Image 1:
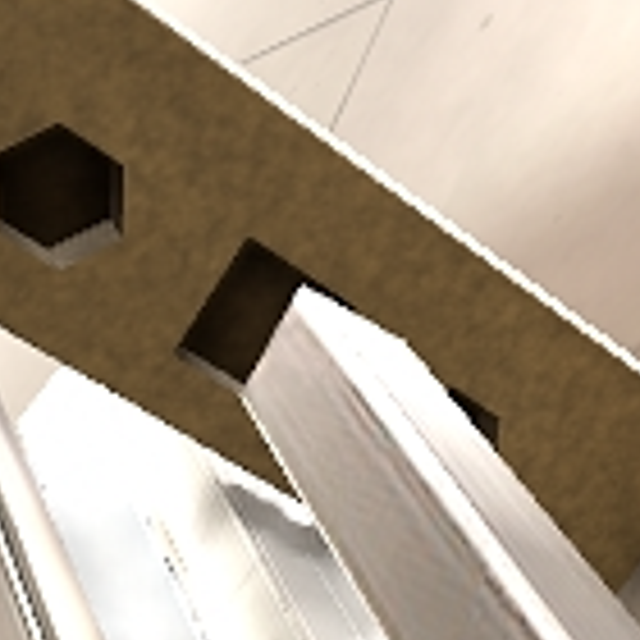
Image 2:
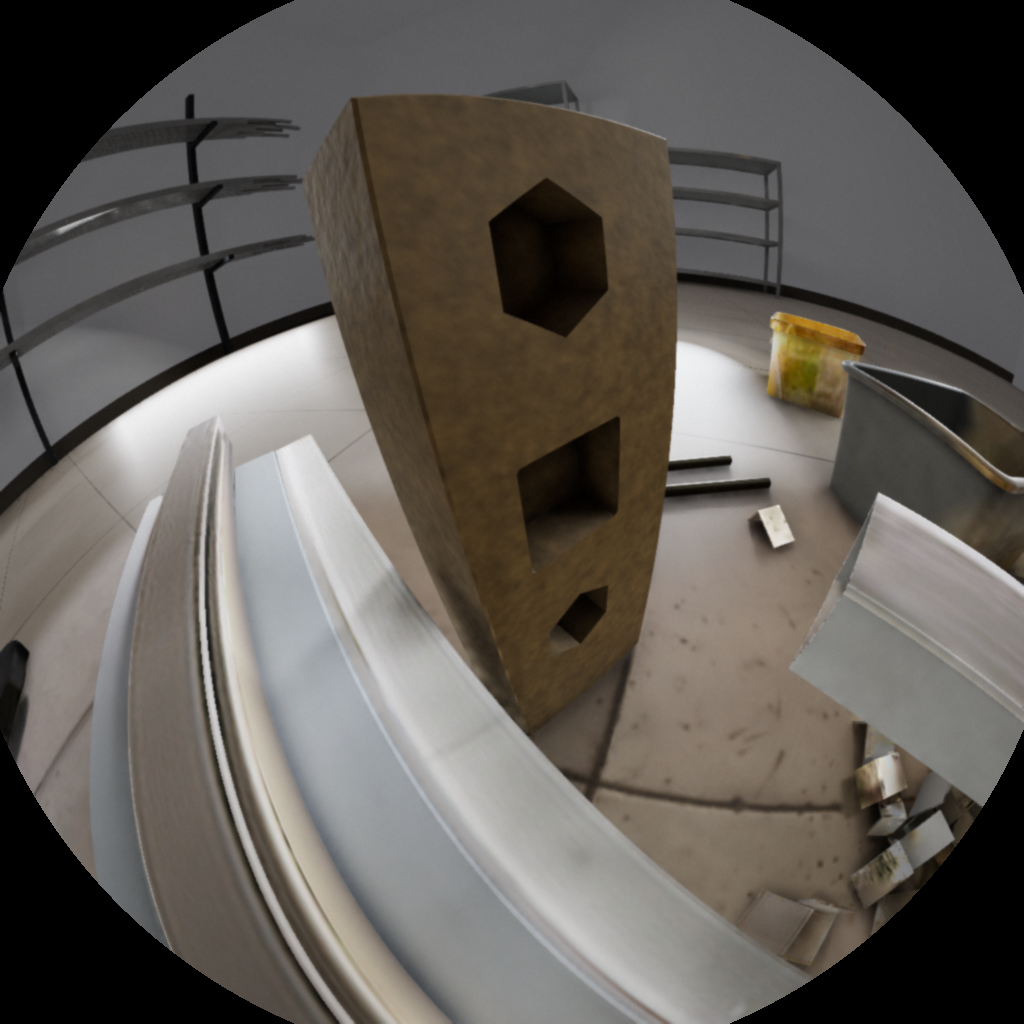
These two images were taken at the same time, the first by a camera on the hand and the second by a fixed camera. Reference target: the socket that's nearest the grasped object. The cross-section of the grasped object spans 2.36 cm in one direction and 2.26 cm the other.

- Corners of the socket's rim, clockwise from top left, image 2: [516, 470], [620, 414], [617, 513], [532, 575]
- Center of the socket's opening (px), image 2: [576, 495]
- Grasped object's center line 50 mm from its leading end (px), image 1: [394, 470]
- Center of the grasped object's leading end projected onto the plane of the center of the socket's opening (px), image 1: [255, 283]
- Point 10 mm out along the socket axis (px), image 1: [278, 347]
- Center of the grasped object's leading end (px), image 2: [839, 583]
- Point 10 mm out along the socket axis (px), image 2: [612, 516]
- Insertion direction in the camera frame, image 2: [-0.61, -0.44, 0.66]
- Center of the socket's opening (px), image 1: [266, 331]
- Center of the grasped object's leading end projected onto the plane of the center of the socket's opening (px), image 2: [598, 453]
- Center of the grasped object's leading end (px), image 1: [323, 370]
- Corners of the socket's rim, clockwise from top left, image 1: [248, 234], [358, 309], [283, 422], [171, 354]
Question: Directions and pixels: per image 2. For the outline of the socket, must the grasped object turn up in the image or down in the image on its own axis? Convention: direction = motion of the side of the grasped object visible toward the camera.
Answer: Up
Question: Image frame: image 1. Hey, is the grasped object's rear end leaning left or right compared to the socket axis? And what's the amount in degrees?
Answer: Left, 1°
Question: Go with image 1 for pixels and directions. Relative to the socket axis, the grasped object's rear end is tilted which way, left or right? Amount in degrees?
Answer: Left, 1°
